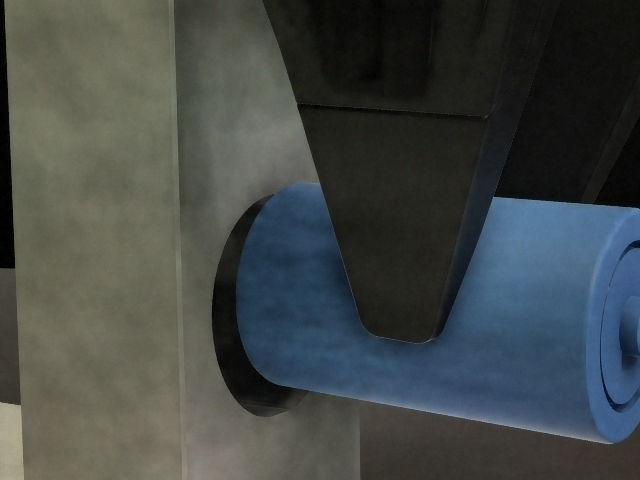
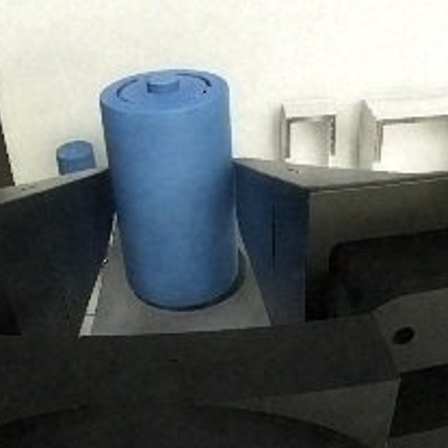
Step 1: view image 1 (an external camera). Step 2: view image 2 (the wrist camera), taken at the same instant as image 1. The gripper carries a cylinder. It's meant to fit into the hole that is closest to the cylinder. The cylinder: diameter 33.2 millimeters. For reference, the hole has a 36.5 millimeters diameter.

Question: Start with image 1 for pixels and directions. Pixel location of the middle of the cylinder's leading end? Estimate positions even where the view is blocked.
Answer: (291, 283)
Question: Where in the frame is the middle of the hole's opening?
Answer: (278, 305)
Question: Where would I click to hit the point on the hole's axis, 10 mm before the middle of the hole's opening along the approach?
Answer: (329, 309)
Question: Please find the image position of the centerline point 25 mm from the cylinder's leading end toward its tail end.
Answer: (425, 300)
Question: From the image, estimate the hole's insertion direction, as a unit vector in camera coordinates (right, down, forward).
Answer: [-0.85, -0.04, 0.53]
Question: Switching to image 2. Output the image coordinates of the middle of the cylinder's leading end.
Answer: (182, 272)
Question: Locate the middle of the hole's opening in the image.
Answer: (187, 269)
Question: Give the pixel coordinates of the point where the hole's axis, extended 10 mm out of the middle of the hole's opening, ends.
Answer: (184, 243)
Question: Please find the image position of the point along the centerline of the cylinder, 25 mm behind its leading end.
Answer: (174, 200)
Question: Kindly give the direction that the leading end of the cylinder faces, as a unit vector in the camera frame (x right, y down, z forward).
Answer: [0.07, 0.94, 0.34]
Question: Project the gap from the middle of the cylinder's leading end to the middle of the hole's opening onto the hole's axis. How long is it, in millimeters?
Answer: 1.9 mm
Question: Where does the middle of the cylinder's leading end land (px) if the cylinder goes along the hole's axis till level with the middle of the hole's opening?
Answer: (183, 277)
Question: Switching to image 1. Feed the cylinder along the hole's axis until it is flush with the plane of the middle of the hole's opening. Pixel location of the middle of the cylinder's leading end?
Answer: (282, 282)
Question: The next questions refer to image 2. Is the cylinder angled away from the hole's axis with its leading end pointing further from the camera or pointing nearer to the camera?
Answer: nearer
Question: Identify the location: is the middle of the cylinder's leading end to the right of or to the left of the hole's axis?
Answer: left
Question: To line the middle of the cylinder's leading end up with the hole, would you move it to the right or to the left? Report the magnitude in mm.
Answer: 1.7 mm right
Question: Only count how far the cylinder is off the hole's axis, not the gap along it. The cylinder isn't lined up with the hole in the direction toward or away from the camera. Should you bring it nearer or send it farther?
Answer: Farther
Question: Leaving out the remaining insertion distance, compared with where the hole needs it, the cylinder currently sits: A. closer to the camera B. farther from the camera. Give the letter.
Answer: A
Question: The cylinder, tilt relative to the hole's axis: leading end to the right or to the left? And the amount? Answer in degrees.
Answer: 1.4° left
